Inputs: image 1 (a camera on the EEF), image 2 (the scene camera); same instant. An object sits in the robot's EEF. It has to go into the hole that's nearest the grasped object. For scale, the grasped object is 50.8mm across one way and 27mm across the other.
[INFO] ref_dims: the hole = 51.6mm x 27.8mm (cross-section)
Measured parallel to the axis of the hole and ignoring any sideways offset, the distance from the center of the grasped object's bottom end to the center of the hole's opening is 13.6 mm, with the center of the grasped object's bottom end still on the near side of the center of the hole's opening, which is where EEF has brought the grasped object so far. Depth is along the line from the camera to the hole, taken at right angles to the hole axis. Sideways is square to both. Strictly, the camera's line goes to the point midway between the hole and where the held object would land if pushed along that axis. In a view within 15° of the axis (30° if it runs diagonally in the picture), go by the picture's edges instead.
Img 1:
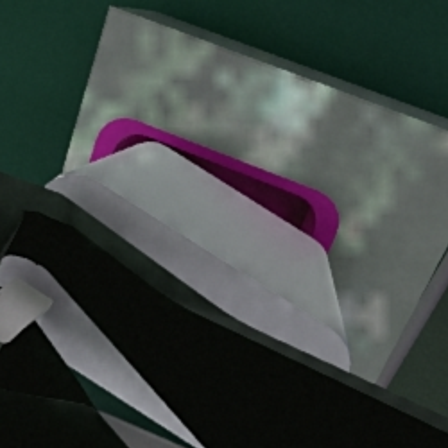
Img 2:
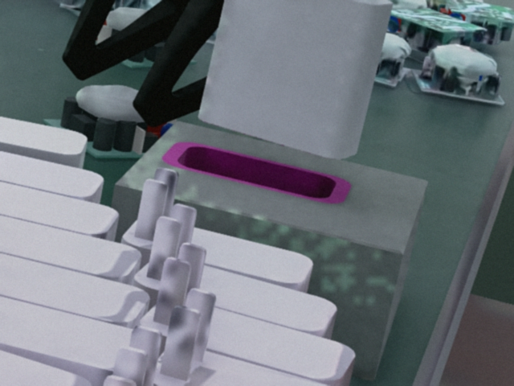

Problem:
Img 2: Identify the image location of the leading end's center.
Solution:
(277, 135)
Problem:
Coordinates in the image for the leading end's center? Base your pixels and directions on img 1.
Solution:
(207, 243)
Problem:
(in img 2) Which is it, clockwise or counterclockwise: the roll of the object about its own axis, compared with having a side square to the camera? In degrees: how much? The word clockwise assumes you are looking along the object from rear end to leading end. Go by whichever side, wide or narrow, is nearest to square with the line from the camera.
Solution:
17° clockwise
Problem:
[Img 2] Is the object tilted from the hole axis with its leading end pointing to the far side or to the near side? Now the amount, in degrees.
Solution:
5° to the near side
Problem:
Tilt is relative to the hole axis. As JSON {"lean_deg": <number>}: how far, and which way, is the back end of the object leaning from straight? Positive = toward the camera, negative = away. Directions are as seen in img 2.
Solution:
{"lean_deg": -5}
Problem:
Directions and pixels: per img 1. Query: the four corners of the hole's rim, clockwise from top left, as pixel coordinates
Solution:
(120, 126), (325, 205), (280, 307), (89, 228)
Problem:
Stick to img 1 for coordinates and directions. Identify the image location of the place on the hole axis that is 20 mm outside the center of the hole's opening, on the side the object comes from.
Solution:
(185, 243)
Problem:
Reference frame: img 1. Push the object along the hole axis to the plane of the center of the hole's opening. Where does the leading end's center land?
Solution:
(216, 225)
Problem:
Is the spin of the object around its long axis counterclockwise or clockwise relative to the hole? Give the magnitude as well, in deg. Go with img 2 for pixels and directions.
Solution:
11° clockwise
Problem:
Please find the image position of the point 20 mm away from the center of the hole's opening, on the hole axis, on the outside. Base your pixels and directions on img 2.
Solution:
(269, 114)
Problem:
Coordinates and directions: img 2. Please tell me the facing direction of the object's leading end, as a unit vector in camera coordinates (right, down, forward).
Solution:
[-0.22, 0.95, 0.21]
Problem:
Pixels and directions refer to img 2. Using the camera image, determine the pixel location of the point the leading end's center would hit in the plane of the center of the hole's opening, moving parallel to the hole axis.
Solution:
(269, 175)
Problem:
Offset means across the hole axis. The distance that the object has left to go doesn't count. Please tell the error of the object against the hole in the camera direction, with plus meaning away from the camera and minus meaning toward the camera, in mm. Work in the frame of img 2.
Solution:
-1 mm
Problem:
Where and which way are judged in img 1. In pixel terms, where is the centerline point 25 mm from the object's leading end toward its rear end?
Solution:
(190, 276)
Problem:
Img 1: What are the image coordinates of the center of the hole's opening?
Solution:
(201, 217)
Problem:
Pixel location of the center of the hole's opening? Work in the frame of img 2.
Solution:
(257, 171)
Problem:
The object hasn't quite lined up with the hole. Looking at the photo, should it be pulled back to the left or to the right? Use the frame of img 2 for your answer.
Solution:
It should be pulled back to the left.
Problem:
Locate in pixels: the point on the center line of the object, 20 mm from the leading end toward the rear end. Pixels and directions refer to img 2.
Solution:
(291, 77)
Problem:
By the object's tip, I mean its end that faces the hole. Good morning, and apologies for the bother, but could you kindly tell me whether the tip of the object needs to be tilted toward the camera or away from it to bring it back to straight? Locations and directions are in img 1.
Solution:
Toward
